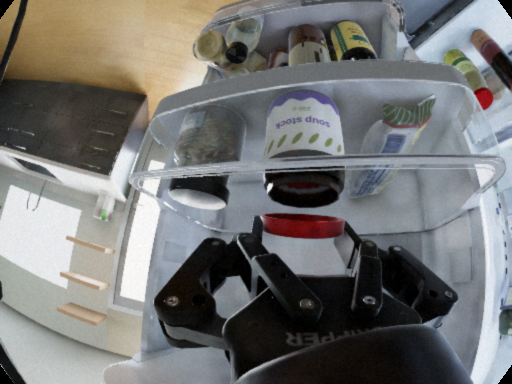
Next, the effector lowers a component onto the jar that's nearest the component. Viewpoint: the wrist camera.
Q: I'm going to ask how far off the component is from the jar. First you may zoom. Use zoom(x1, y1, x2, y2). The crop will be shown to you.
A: zoom(230, 100, 380, 250)
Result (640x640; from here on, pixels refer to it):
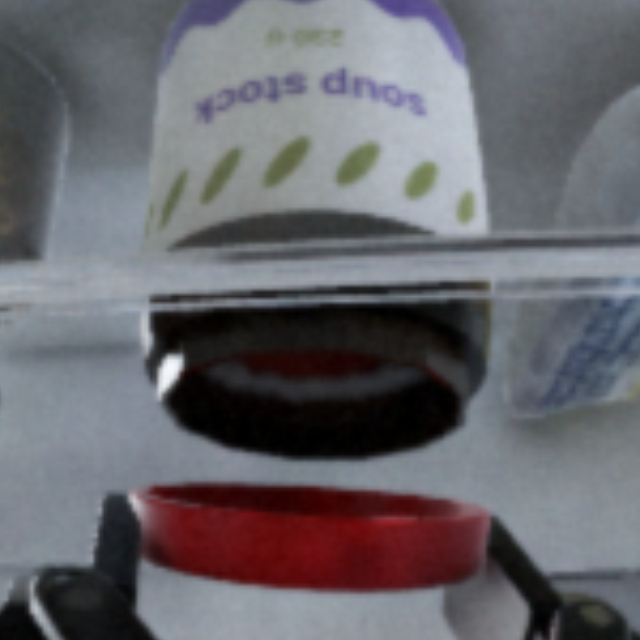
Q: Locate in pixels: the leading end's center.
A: (310, 498)
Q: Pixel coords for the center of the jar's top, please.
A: (314, 414)
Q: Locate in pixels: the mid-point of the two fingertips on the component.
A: (295, 542)
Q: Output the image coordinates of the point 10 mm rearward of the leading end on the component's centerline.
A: (306, 554)
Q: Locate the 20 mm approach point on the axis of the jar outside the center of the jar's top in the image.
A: (308, 521)
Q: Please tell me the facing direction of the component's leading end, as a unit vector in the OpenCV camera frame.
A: [0.05, -1.00, 0.02]
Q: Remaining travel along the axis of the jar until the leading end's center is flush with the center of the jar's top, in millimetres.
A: 16 mm
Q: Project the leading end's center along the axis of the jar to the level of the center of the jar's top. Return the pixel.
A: (314, 415)
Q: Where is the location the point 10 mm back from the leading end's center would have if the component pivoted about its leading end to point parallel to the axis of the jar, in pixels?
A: (307, 553)
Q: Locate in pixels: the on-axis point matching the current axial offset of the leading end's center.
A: (310, 498)
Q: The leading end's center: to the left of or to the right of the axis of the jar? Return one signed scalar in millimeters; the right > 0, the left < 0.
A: 0
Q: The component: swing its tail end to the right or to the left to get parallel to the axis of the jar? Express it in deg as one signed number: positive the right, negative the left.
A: 0.4
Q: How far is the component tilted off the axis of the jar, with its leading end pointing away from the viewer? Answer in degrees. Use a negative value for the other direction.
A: -20.3
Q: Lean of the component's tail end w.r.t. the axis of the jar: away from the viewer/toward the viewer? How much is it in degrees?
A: away, 20.3°
